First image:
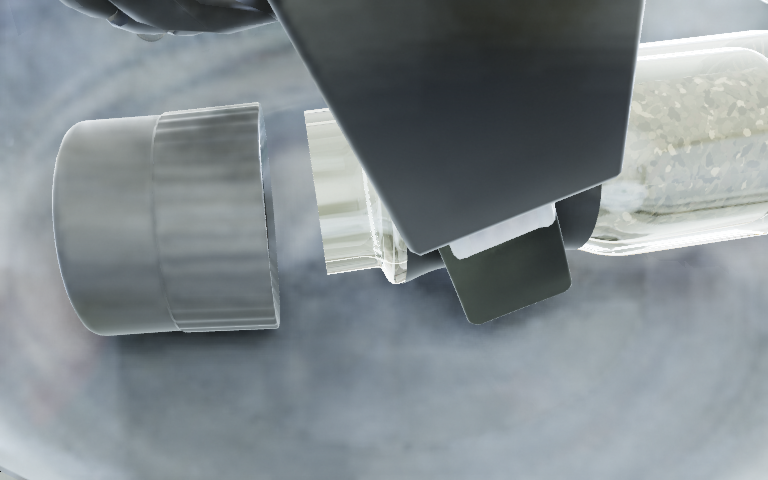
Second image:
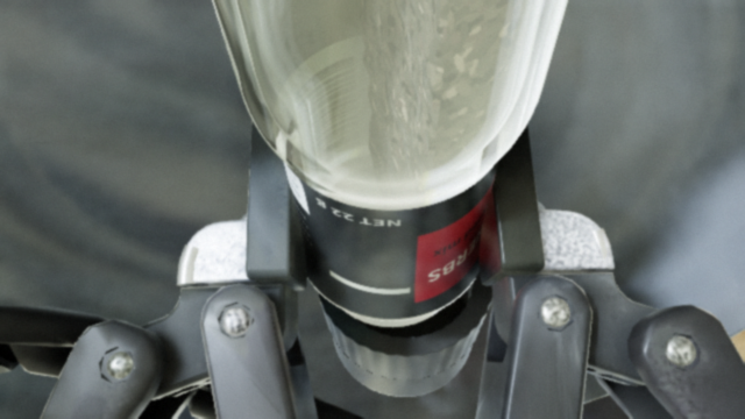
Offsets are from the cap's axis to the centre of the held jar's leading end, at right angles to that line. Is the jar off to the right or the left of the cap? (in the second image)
It's off to the left.

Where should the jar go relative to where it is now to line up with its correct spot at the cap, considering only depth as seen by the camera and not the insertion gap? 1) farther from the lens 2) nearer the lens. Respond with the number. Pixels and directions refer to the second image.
1

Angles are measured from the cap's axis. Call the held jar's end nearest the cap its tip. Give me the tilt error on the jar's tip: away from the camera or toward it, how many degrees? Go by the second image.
Away from the camera, 4.2°
